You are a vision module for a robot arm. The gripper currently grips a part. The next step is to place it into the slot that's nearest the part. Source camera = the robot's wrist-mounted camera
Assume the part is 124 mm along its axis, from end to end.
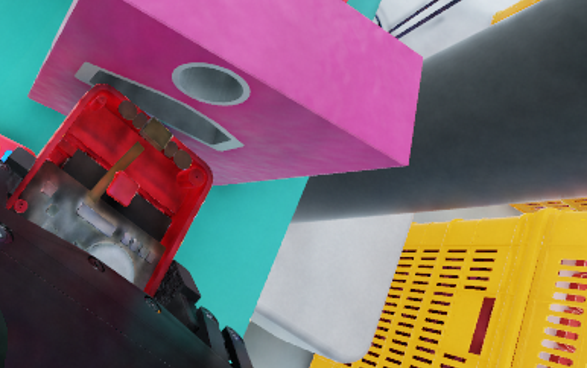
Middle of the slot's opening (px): (164, 109)

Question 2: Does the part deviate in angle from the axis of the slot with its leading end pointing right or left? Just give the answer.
Right

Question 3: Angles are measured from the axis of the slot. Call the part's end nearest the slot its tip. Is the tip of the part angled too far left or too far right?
Too far right
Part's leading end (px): (156, 128)
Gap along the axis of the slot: 8.8 mm

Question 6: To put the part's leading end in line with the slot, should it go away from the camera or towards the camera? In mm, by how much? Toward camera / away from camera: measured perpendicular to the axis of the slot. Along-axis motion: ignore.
0.3 mm towards

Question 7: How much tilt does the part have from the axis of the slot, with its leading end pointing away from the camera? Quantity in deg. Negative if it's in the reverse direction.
7
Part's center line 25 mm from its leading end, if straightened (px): (136, 185)

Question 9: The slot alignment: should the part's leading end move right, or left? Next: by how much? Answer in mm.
0.2 mm right
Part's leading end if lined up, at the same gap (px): (157, 128)
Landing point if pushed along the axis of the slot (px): (163, 109)
